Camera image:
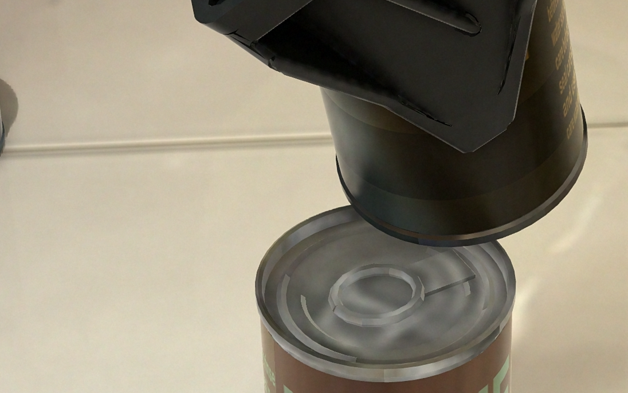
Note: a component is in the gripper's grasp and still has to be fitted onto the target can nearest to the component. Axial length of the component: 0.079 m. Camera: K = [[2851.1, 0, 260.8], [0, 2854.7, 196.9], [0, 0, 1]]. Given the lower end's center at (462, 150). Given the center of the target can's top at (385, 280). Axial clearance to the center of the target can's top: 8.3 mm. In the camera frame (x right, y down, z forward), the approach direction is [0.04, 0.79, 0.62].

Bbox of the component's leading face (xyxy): [337, 57, 588, 248]
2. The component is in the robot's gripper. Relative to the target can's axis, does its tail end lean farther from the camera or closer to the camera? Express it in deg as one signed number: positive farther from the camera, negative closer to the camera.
-11
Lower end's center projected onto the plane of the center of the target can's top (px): (462, 181)
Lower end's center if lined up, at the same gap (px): (384, 249)
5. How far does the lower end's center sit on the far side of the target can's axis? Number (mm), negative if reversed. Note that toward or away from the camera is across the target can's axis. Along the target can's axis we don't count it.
33.0
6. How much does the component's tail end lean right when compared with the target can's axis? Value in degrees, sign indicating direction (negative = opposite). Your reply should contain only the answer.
-8
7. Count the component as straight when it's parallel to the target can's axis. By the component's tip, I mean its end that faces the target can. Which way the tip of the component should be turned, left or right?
It should be turned to the left.
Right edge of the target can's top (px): (517, 280)
